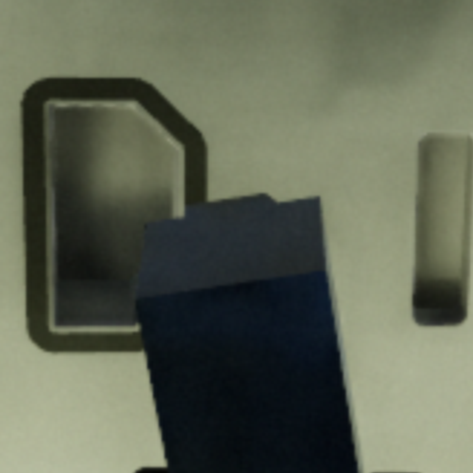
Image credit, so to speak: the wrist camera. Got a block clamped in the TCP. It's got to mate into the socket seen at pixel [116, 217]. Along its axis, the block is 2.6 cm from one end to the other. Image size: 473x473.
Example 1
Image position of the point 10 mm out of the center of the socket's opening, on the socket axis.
(118, 256)
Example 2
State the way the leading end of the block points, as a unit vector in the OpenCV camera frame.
[-0.05, -0.38, 0.92]
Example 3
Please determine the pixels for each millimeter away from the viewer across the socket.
11.9
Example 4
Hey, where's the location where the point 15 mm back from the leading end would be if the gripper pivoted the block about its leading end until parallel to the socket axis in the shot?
(273, 376)
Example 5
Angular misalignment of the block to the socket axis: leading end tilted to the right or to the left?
right
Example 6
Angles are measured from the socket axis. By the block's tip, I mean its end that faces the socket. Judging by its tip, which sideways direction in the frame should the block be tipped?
Left
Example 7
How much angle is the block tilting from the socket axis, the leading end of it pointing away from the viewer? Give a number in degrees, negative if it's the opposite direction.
1
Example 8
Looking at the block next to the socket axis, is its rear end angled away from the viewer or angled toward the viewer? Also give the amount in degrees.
toward, 1°
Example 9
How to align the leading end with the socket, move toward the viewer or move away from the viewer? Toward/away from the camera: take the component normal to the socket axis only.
toward
